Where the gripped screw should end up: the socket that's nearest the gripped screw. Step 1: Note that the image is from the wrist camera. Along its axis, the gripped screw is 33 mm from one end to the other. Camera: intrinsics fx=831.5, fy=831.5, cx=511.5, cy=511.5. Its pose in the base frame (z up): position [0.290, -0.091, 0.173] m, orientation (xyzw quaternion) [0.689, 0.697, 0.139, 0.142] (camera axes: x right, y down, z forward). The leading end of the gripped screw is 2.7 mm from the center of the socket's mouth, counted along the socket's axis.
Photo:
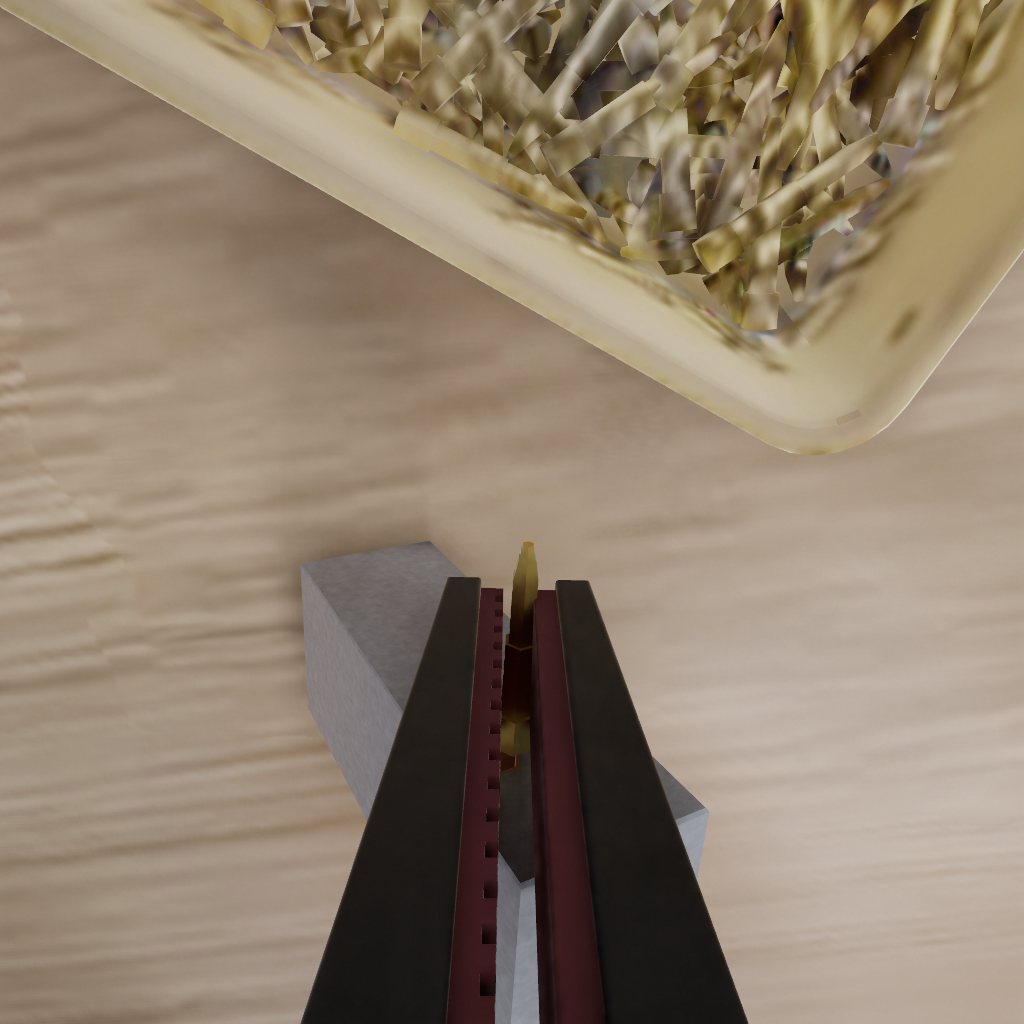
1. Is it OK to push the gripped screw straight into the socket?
Not yet. Swing the gripped screw's tail end 4° away from the camera, pivoting on its leading end. Move the gripped screw 2.6 mm left. Then push it straight in.
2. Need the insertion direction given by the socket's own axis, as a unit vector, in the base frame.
[1.00, -0.04, 0.00]
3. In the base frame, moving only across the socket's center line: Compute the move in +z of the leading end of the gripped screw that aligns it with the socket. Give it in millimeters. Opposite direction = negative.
0.2
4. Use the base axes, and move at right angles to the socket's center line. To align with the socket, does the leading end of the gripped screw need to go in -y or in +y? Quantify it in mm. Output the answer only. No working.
-y, 2.6 mm
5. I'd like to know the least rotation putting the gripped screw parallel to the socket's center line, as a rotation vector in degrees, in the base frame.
[0, -4, 1]
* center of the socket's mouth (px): (494, 756)
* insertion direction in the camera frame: [-0.05, 0.92, 0.39]
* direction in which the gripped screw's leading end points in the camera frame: [-0.06, 0.89, 0.45]
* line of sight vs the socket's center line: 51°
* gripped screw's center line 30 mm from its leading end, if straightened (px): (524, 557)
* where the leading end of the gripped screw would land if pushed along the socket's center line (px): (511, 756)
